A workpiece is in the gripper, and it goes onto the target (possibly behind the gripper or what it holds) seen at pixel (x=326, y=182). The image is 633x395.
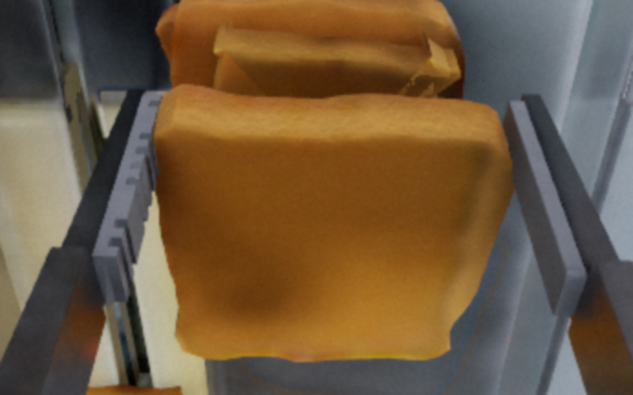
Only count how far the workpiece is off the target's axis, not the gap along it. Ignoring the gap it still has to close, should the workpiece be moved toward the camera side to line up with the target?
Yes
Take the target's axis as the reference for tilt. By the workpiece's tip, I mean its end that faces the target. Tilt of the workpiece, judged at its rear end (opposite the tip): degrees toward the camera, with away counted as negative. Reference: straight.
-9°
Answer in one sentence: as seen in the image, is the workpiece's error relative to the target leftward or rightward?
Its error is leftward.
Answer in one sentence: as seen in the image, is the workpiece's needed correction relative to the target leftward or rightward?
Its needed correction is rightward.
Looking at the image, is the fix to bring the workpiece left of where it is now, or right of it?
The fix is to bring it right.
